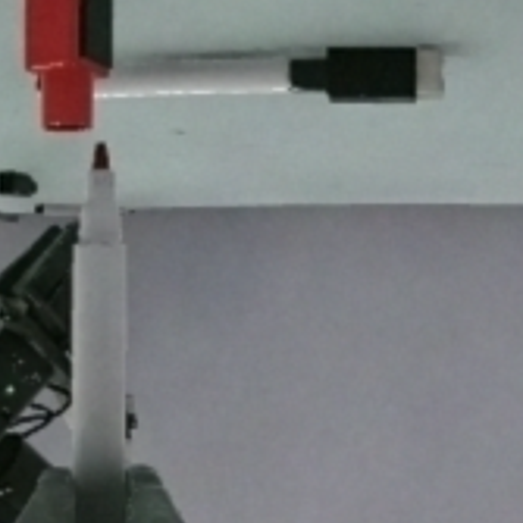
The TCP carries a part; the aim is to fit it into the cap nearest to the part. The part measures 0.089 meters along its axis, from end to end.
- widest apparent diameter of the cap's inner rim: 42 px
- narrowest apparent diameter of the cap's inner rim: 8 px
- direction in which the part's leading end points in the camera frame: [0.01, -1.00, -0.07]
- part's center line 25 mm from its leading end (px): (100, 284)
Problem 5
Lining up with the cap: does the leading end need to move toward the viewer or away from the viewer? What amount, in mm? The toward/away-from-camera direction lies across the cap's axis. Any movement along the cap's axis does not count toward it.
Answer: Unclear from this view: somewhere between 8 mm toward and 5 mm away. I'd look again from closer, or from another side.
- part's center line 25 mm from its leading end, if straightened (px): (102, 284)
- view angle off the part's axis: 81.0°
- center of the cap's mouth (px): (67, 128)
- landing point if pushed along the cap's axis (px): (101, 128)
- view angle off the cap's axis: 79.7°
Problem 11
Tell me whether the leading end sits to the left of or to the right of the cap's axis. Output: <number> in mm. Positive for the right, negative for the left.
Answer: +6
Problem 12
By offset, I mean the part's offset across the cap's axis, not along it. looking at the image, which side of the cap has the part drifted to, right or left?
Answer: right
